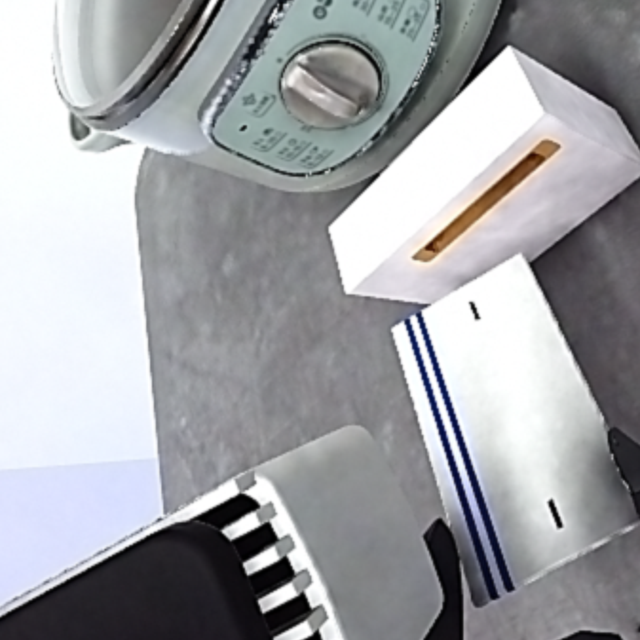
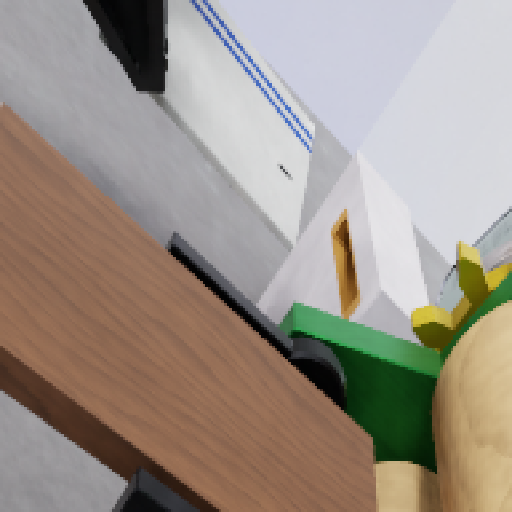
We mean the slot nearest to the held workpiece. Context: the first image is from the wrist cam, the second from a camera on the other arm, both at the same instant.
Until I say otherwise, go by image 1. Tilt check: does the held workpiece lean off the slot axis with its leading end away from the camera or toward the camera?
Away

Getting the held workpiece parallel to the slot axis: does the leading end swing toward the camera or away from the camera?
Toward

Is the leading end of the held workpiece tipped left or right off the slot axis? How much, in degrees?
1 degree left

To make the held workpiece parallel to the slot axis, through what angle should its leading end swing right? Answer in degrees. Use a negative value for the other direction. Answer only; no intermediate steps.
1

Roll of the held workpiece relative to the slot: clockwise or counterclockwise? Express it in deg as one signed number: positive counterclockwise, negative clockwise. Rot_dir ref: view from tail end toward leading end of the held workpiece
-21

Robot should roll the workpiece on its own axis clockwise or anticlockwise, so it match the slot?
anticlockwise

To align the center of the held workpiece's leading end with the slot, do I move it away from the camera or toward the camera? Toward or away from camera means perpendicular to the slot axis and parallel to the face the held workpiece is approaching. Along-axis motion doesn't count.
Toward

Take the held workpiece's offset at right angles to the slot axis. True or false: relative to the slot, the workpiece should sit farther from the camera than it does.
False

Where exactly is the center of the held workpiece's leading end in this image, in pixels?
[457, 291]

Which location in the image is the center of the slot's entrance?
[482, 205]

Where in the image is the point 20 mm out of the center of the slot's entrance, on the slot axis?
[500, 249]

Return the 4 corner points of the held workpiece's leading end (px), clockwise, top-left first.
[392, 326], [518, 251], [523, 257], [398, 330]

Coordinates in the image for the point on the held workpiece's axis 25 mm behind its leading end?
[479, 349]

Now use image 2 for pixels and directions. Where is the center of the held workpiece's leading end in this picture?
[302, 190]

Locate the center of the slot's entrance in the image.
[345, 264]

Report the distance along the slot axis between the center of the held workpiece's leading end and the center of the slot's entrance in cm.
2.28 cm

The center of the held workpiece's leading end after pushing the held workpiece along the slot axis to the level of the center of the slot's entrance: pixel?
[342, 231]

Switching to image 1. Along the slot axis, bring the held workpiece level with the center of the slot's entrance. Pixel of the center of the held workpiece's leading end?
[439, 241]

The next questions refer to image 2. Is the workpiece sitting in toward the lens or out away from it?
out

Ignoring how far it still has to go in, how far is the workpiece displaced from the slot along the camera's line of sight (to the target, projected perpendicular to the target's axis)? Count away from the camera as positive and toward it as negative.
+22.6 mm
